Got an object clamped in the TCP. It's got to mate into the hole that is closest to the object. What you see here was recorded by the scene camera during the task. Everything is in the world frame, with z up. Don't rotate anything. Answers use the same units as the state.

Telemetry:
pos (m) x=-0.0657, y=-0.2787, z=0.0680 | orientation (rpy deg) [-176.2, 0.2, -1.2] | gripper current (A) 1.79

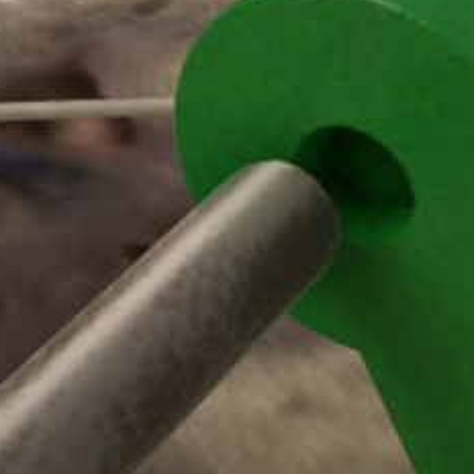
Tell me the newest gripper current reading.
1.79 A
